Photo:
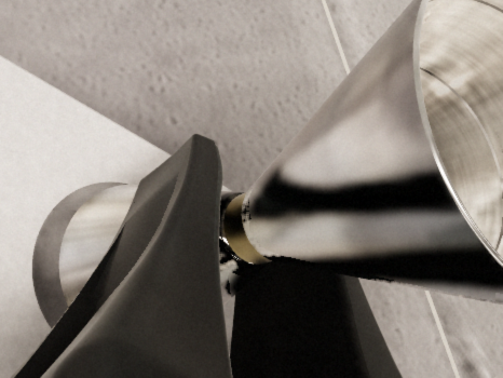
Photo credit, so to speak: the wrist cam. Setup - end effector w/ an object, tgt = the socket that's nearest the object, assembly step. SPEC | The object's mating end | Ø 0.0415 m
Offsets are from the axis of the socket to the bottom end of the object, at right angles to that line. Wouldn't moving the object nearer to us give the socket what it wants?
Yes

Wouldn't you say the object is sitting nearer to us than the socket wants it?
No

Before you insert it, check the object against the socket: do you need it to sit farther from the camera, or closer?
Closer
